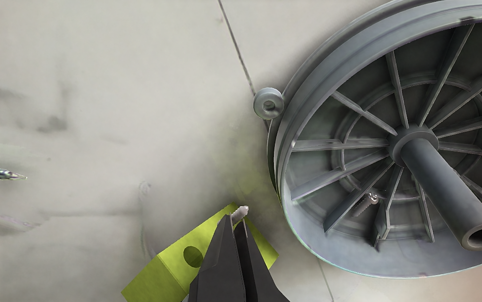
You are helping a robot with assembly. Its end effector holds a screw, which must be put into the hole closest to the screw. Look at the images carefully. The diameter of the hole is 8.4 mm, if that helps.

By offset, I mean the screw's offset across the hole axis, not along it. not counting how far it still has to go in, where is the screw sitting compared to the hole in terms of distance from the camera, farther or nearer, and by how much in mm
farther, 5.5 mm
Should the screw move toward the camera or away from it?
toward
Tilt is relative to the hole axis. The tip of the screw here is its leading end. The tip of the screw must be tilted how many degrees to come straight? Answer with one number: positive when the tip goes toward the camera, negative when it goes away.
+4°
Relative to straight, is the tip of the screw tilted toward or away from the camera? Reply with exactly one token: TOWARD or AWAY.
AWAY
